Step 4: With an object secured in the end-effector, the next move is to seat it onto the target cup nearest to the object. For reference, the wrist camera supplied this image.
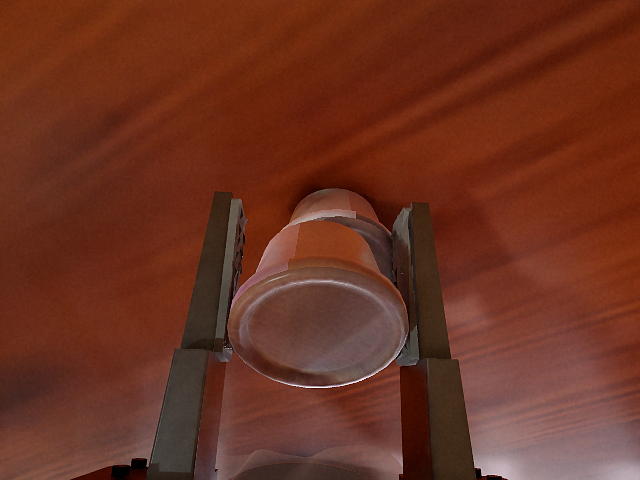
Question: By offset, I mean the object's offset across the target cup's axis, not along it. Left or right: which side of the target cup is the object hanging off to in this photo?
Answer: left

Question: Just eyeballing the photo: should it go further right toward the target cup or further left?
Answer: It should go further right.

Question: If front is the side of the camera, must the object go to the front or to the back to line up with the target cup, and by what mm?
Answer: To the back, 11 mm.

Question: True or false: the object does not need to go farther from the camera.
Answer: False

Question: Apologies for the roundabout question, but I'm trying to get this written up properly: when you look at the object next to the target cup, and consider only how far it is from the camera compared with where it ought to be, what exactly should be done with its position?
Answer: Move it farther from the camera
